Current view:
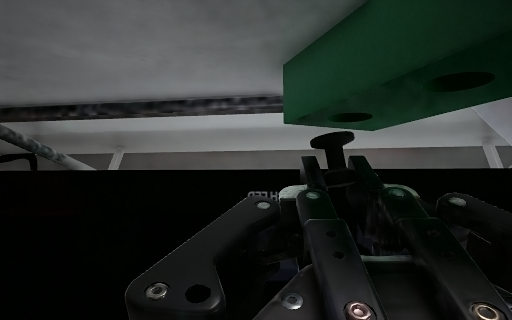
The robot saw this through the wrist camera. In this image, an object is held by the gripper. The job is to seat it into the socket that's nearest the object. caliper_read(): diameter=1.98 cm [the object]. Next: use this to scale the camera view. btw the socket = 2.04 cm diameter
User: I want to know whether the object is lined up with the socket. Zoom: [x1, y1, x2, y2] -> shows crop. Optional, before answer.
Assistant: [260, 80, 400, 220]
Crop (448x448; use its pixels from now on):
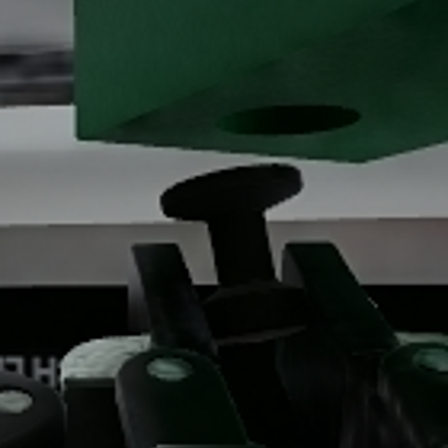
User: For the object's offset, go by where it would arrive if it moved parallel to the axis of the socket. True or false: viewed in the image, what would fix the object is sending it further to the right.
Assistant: True
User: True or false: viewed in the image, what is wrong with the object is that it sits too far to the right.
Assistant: False
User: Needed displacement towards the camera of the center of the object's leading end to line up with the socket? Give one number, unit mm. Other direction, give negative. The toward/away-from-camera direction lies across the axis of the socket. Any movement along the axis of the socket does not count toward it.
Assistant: -4.8
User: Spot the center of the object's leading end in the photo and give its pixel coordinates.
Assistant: (228, 181)
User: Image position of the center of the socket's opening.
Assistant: (286, 121)
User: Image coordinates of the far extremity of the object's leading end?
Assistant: (231, 194)
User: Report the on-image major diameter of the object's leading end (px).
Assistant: 144 px
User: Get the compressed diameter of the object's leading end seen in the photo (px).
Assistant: 28 px
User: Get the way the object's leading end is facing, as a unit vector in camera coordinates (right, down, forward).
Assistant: [-0.14, -0.97, 0.17]
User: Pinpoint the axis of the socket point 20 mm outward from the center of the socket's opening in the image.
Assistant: (290, 258)
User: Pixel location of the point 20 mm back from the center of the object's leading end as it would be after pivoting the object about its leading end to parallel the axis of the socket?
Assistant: (231, 323)
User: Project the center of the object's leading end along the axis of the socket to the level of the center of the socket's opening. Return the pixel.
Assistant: (227, 117)
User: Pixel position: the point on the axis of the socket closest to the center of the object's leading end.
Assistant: (288, 184)
